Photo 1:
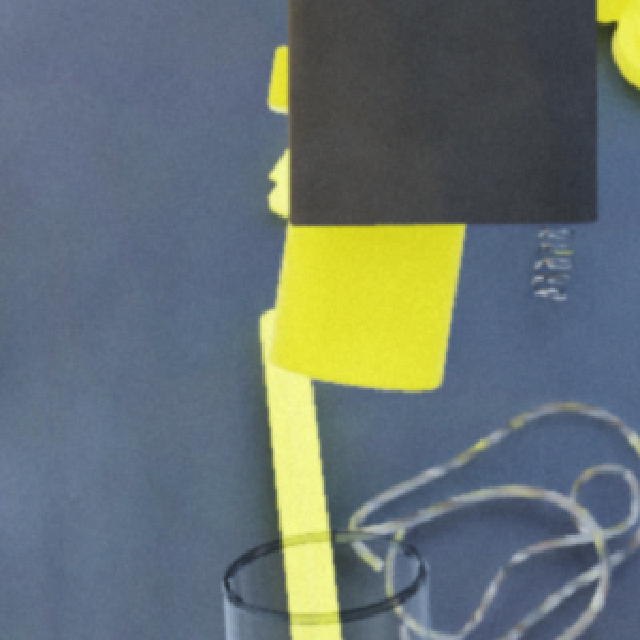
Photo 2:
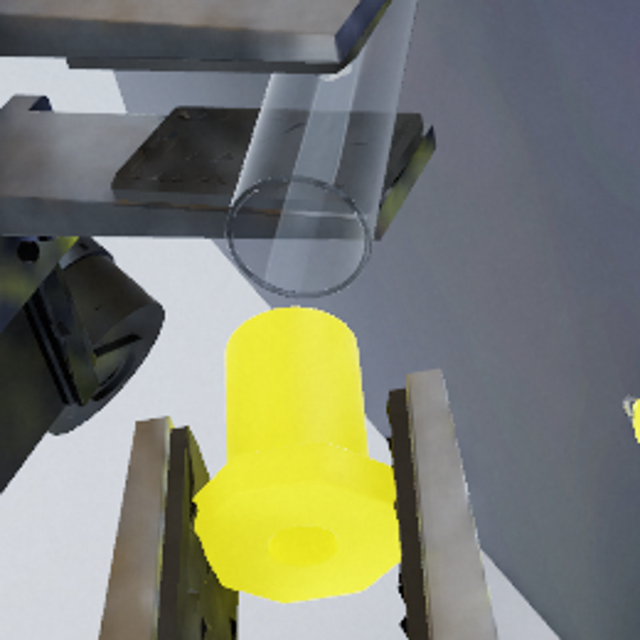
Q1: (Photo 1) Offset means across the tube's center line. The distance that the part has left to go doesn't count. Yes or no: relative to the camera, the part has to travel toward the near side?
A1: Yes
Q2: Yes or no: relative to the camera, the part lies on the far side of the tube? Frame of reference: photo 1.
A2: Yes
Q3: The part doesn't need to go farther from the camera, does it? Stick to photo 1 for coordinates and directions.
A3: No, it doesn't.
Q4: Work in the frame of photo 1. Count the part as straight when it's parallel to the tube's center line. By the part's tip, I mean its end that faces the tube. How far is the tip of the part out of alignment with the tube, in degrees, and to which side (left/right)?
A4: 12 degrees, left
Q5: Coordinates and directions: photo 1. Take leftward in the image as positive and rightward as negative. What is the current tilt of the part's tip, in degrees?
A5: 12°
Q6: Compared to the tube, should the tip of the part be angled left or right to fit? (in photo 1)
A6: Right.
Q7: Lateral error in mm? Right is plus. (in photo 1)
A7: 4 mm
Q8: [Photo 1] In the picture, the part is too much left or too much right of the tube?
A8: Too much right
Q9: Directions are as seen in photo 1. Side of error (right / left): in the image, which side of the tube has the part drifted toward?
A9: Right
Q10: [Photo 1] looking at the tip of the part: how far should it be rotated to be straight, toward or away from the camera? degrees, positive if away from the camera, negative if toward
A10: +9°
